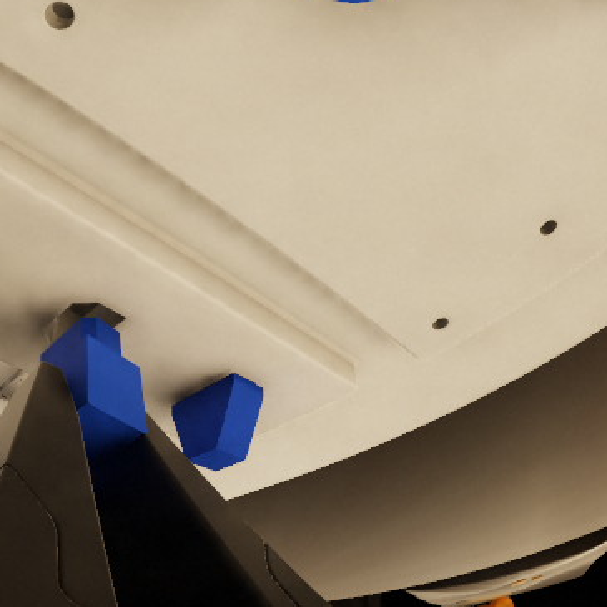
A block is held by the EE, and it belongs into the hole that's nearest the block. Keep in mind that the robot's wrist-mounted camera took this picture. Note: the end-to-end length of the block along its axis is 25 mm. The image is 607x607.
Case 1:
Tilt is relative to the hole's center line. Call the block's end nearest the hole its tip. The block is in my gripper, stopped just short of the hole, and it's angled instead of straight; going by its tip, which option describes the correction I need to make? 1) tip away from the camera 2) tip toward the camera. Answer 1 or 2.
2
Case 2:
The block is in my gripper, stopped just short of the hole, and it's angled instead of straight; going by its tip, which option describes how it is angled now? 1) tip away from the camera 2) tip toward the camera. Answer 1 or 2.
1
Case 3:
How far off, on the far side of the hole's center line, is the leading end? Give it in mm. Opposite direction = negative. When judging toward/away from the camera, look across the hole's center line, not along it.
0.2
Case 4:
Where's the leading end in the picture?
(76, 346)
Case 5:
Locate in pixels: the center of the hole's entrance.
(79, 328)
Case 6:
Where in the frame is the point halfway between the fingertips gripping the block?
(85, 396)
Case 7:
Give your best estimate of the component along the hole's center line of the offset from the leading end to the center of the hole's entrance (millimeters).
4.4 mm
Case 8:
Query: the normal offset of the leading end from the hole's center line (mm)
0.3 mm
